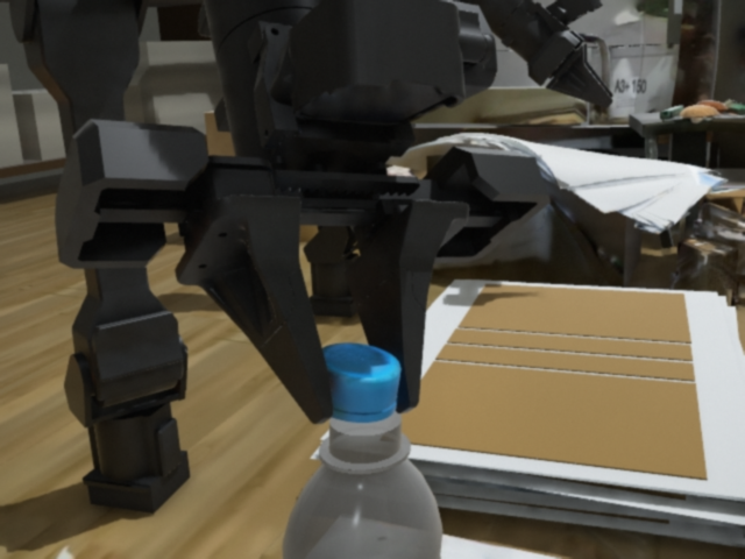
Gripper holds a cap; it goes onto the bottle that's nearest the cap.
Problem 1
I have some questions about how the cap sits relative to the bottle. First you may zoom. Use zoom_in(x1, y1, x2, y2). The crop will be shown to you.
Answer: zoom_in(260, 350, 430, 520)
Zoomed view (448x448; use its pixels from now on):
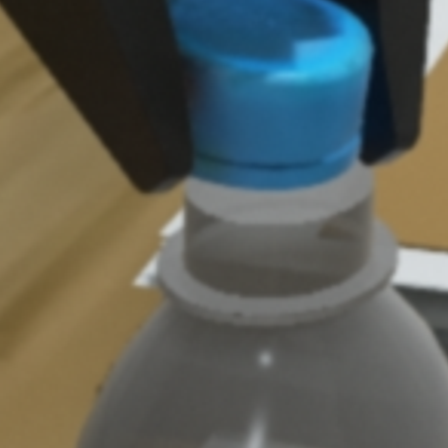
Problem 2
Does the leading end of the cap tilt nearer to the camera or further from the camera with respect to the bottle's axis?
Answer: further
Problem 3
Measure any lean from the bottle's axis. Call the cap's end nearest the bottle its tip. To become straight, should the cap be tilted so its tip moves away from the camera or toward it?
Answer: It should be tilted so its tip moves toward the camera.
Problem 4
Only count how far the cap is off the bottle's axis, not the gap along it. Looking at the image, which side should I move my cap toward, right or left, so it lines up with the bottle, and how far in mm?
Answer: Right, 5 mm
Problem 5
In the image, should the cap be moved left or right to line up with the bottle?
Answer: Right
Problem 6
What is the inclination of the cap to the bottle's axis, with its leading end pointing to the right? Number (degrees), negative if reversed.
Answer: -10.3
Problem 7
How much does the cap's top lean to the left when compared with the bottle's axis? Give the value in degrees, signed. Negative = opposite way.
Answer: -10.3
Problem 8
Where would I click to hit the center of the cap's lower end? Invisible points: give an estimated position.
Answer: (243, 130)
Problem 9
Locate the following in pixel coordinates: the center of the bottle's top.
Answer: (279, 180)
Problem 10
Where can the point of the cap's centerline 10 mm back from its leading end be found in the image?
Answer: (253, 65)
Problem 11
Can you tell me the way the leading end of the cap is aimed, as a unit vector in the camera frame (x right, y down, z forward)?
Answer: [-0.14, 0.94, 0.32]
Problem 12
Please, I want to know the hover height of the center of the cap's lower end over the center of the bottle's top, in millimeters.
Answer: 7 mm
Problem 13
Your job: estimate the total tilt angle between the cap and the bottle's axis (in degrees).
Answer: 10.9°
